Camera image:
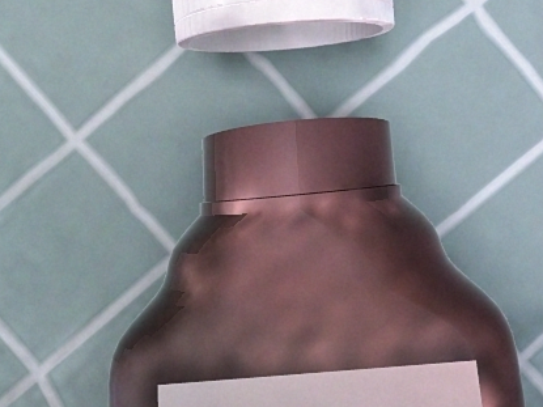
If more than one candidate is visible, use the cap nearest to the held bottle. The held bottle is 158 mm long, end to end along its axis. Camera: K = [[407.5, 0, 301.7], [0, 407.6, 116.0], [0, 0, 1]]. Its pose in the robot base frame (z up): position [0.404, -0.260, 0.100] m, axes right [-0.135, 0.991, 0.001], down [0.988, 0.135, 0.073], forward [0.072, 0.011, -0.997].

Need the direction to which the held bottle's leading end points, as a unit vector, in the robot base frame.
[-0.95, -0.22, -0.24]
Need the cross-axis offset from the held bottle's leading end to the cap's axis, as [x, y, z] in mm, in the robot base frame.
[0.1, -0.3, 0.1]
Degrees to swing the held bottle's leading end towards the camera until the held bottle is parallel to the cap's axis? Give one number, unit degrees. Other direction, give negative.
14
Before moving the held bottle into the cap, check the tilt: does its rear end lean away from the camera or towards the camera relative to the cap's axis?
Towards
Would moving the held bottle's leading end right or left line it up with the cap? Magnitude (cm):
0.03 cm left
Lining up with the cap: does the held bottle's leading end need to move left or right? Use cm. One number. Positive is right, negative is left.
-0.03
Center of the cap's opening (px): (286,38)
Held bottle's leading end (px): (296,133)
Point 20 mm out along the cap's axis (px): (295,141)
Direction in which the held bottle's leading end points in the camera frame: [-0.09, -0.98, 0.17]
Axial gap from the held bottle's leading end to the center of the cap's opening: 1.85 cm
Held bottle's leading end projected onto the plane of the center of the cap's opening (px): (288,38)
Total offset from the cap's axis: 0.04 cm
